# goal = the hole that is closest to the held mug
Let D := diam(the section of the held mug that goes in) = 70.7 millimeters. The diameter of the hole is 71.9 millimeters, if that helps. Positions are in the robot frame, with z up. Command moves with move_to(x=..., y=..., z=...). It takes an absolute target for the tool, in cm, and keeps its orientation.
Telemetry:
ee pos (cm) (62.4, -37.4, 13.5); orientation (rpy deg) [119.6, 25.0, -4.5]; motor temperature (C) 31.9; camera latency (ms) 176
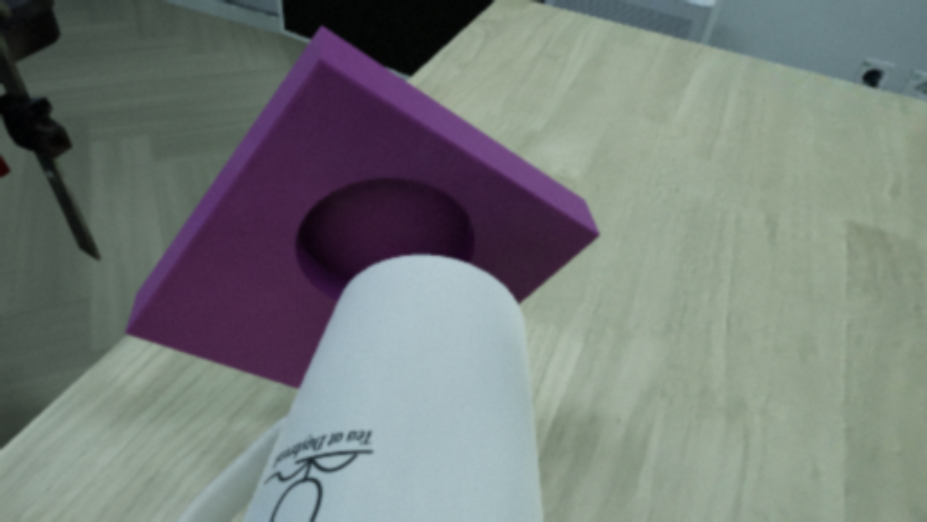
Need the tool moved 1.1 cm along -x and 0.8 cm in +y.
move_to(x=61.3, y=-36.6, z=13.5)
